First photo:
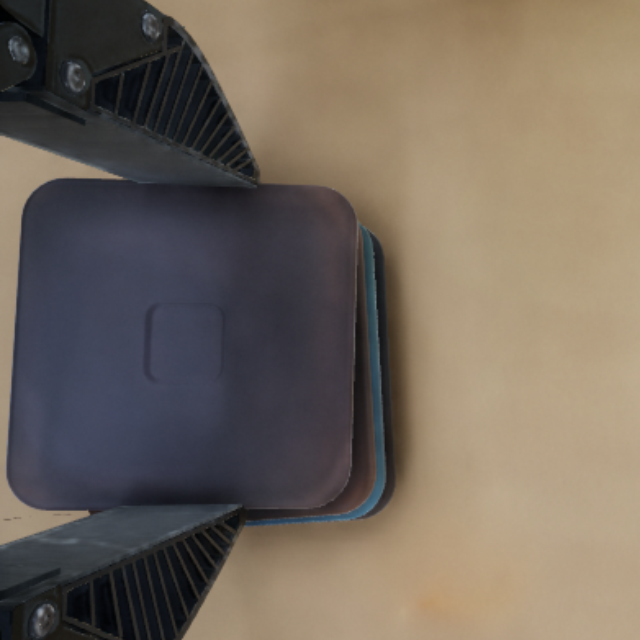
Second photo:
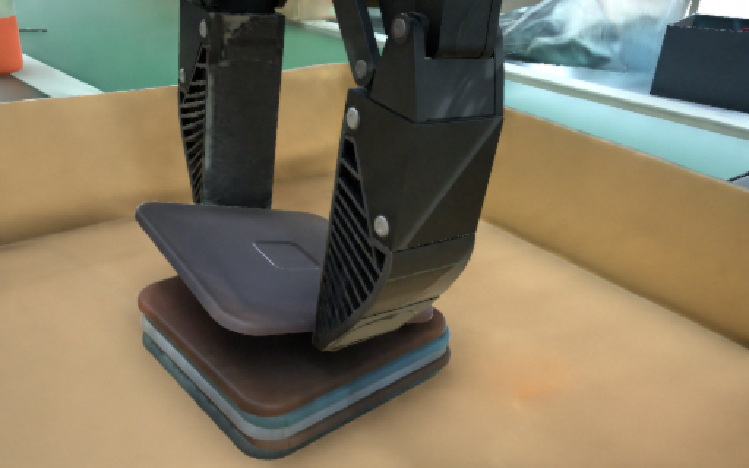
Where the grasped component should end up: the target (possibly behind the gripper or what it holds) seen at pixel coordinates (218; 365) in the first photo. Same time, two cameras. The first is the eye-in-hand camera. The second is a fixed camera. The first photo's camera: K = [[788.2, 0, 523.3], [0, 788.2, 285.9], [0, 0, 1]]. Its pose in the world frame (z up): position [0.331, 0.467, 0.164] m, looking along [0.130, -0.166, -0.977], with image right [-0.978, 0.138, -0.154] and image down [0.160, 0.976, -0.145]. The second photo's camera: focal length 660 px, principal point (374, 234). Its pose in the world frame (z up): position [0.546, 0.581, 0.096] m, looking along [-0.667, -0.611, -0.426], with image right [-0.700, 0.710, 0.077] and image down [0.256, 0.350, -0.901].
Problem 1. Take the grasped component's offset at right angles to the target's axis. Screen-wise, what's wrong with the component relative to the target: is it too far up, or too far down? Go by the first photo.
It's too far up on the screen.
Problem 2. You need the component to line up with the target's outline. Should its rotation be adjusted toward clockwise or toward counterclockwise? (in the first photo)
It should be adjusted toward counterclockwise.
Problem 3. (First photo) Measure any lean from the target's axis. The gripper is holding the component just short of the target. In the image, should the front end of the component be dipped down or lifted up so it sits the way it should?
down
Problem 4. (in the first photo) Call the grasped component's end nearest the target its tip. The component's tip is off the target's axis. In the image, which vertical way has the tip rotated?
Up
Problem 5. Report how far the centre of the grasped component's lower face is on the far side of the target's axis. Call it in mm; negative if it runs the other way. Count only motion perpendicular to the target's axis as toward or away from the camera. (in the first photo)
1.0
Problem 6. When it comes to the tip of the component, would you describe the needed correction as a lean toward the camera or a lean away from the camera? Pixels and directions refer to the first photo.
Toward
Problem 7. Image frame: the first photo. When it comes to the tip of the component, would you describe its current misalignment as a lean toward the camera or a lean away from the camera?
Away
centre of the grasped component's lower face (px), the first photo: (189, 342)
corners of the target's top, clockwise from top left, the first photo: (79, 235), (356, 198), (373, 512), (79, 534)
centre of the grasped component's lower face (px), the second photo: (283, 263)
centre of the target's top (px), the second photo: (292, 302)
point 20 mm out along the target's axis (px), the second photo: (293, 245)
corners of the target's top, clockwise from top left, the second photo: (126, 287), (313, 232), (459, 317), (258, 415)
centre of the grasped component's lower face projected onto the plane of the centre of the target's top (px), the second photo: (283, 296)
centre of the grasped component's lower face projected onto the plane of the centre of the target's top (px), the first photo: (217, 346)
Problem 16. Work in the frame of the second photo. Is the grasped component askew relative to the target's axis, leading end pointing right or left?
left
